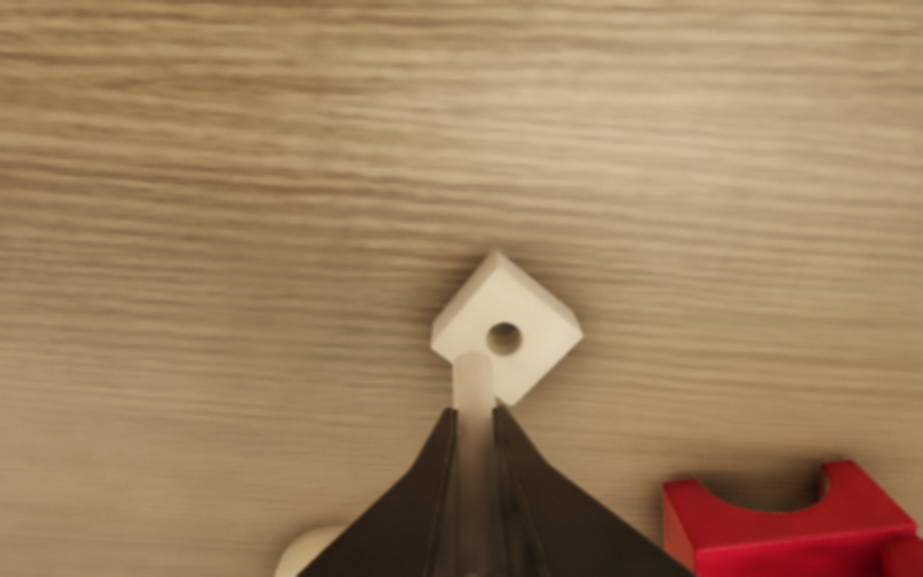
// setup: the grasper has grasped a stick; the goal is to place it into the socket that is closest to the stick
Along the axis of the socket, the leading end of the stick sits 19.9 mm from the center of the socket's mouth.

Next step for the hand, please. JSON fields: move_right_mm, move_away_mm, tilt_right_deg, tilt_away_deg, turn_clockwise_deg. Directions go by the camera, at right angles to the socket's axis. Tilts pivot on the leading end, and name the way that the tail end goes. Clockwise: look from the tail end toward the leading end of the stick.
{"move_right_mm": 8.4, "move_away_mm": 4.1, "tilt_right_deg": 1, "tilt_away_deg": -23, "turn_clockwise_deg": 0}
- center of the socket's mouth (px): [504, 340]
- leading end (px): [472, 363]
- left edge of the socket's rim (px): [486, 342]
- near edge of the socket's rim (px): [502, 323]
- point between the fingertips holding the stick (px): [478, 434]
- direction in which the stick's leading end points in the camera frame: [-0.03, -0.68, 0.74]
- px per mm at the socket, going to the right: 3.8
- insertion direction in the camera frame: [0.00, -0.34, 0.94]
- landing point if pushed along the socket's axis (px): [471, 329]
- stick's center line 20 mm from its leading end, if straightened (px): [474, 409]
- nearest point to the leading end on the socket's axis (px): [510, 376]
